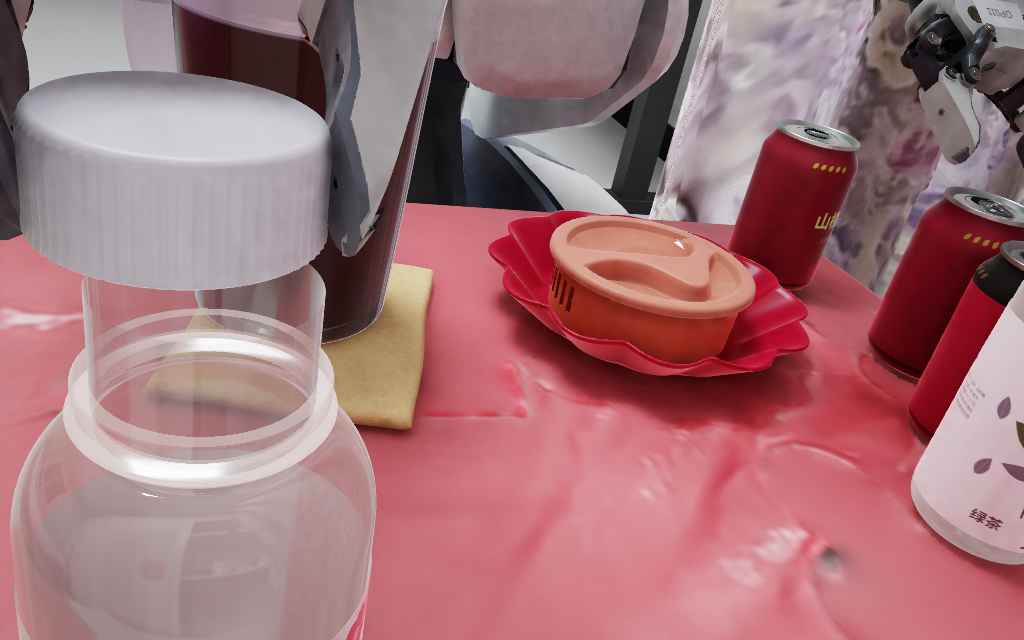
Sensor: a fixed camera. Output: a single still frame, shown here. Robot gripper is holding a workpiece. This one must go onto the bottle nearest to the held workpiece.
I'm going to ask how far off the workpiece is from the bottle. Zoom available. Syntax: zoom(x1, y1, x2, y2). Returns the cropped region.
zoom(0, 0, 550, 550)
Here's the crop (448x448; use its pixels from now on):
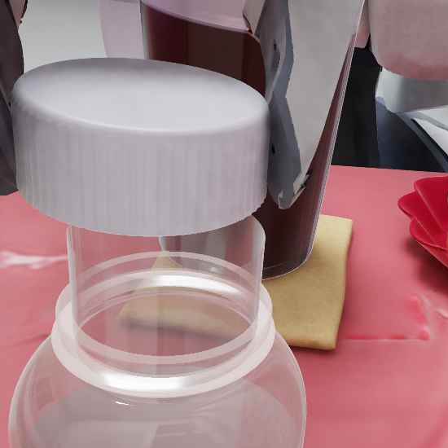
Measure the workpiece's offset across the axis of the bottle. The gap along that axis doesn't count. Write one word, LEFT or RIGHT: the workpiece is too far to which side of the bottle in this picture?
LEFT
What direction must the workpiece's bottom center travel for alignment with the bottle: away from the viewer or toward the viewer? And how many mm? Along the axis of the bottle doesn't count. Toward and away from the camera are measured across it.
Away, 1 mm
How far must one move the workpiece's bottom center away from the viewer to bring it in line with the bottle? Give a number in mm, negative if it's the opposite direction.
1
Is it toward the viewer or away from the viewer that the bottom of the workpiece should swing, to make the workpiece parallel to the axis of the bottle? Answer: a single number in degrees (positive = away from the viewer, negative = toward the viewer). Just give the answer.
1
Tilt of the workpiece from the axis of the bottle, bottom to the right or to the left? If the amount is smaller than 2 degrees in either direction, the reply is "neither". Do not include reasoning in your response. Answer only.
neither
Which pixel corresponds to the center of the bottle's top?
(169, 300)
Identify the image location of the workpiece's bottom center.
(149, 183)
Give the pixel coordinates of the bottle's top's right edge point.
(272, 299)
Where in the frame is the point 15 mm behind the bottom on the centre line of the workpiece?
(149, 104)
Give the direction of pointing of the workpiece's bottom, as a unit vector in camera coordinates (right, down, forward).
[-0.18, 0.86, 0.47]
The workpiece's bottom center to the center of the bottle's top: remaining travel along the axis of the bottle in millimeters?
27 mm
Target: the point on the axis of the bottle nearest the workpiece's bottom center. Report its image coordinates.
(171, 183)
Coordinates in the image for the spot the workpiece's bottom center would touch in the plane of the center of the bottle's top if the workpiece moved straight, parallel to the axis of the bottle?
(149, 302)
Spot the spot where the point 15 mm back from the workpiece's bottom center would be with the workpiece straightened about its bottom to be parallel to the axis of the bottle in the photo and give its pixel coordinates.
(149, 105)
